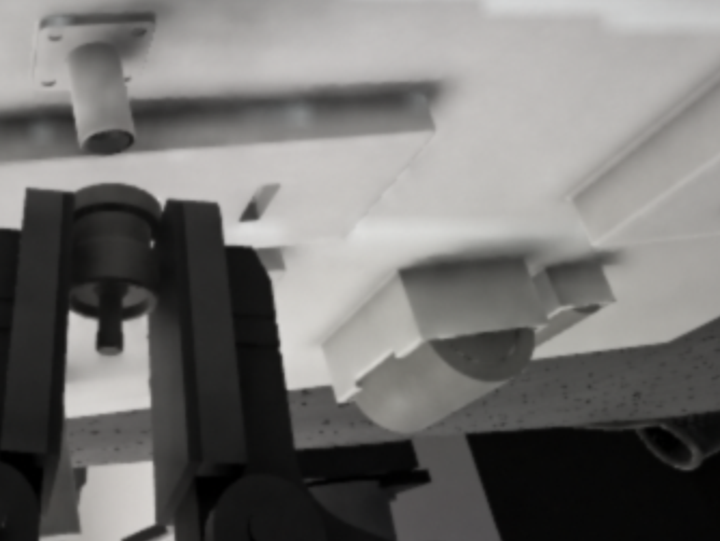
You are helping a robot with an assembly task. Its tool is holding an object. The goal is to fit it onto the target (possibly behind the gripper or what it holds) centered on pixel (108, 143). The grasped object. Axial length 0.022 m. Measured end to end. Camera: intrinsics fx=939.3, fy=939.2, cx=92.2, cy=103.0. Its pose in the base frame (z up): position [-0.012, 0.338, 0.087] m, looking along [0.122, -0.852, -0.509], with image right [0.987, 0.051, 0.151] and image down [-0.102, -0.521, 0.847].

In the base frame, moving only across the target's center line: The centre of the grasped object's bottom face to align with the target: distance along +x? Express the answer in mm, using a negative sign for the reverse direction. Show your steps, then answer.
Move right ≈ 1.1 mm, along [0.99, 0.15, 0.00]
Move to the far side ≈ -6.8 mm, along [0.15, -0.99, 0.00]
x: 1.1 × 0.99 + -6.8 × 0.15 = 0.1 mm
Final answer: 0.1
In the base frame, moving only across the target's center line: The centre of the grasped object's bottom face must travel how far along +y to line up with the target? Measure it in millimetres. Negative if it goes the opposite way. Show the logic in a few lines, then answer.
Move right ≈ 1.1 mm, along [0.99, 0.15, 0.00]
Move to the far side ≈ -6.8 mm, along [0.15, -0.99, 0.00]
y: 1.1 × 0.15 + -6.8 × -0.99 = 6.9 mm
Final answer: 6.9
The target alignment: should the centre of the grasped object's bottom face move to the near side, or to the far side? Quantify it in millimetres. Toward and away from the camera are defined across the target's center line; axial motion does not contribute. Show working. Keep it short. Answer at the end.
Leading end at x=112, y=208, target at x=108, y=143
Gap along the axis ≈ 7.2 mm
Pushed straight on, it lands at x=104, y=165
Its miss has a component of 21.2 px to the far side
Scale that way ≈ 3.1 px/mm
Offset = 21.2 / 3.1 = 6.8 mm
Final answer: near side, 6.8 mm
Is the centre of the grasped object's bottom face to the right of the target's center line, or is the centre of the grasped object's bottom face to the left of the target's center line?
left
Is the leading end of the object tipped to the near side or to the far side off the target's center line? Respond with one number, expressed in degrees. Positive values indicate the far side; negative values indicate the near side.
8
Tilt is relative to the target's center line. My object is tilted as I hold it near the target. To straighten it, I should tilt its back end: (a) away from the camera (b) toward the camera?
a
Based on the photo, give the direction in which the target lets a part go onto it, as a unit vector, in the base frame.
[0.00, 0.00, -1.00]
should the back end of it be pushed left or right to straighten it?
right
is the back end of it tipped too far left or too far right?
left
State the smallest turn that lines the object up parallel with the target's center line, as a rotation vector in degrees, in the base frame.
[6, 11, 0]
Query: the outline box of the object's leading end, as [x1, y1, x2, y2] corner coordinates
[61, 181, 162, 233]
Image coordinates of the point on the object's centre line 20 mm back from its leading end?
x=109, y=336
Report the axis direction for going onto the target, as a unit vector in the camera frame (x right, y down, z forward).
[-0.15, -0.85, 0.51]
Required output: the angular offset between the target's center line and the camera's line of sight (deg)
62 deg
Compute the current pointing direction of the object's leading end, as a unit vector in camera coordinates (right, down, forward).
[0.03, -0.79, 0.61]
